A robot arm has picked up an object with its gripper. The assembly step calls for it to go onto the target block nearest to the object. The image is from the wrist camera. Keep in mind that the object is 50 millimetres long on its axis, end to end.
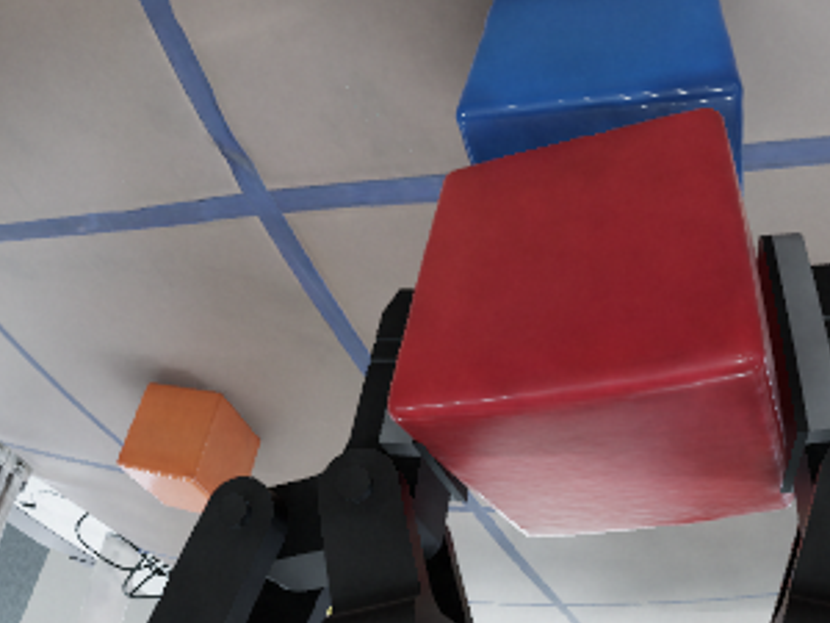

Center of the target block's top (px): (612, 207)
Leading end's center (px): (615, 231)
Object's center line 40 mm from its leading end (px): (615, 420)
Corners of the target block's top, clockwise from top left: (451, 114), (743, 85), (741, 281), (514, 297)
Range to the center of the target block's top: 12.8 cm
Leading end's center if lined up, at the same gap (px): (612, 215)
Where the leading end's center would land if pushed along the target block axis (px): (615, 222)
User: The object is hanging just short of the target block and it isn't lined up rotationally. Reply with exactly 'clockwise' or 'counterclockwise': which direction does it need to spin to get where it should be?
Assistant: clockwise
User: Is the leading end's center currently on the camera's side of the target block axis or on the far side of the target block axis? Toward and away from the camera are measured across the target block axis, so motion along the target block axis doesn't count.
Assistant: Far side
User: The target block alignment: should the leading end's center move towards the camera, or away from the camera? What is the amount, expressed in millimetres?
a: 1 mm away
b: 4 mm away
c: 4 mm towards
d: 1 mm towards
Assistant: c
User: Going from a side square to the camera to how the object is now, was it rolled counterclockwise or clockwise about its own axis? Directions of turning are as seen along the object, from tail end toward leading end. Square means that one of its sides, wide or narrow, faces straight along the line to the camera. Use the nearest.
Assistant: Counterclockwise
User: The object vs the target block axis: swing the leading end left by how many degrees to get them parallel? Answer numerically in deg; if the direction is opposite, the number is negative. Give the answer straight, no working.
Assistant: 0
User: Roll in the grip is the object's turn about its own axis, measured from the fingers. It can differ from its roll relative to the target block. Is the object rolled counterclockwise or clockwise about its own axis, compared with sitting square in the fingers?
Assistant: Counterclockwise
